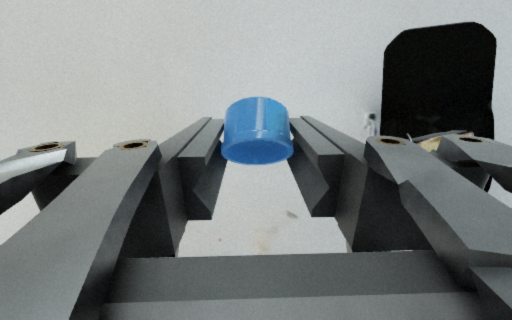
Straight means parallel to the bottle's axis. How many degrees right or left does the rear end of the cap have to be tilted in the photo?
3° left.
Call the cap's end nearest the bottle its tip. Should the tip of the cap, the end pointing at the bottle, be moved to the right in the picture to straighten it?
Yes
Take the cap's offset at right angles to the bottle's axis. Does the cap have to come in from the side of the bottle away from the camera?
Yes
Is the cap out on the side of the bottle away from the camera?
Yes
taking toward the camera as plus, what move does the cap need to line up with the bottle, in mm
+6.1 mm
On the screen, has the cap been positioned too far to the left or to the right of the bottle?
It has been positioned too far to the right.
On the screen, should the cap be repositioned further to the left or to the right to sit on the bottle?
It should be repositioned further to the left.
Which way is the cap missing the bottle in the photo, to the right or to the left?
It's missing it to the right.
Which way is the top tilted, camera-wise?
Away from the camera.
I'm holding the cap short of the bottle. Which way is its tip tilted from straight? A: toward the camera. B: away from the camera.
A
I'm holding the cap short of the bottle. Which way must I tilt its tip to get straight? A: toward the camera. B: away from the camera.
B
